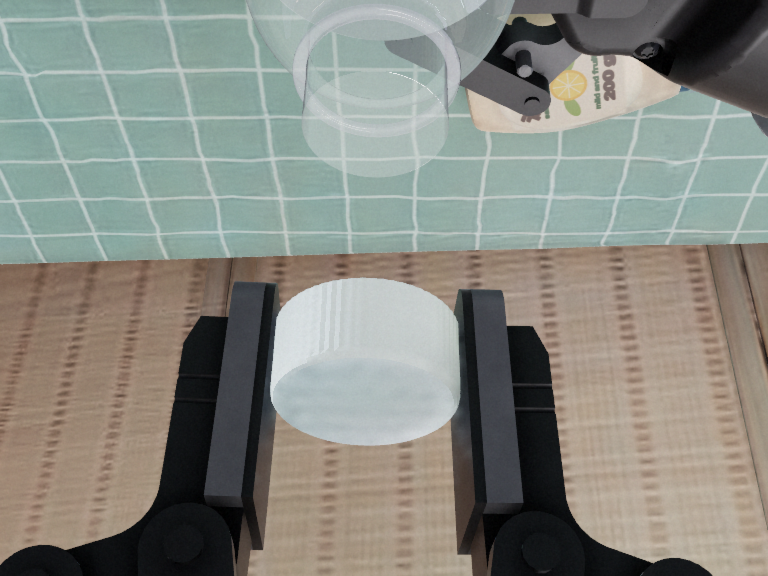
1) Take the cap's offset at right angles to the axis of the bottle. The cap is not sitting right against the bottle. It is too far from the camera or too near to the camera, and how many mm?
Too far from the camera, by 12.1 mm.
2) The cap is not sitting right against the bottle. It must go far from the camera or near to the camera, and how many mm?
Near to the camera, by 12.1 mm.
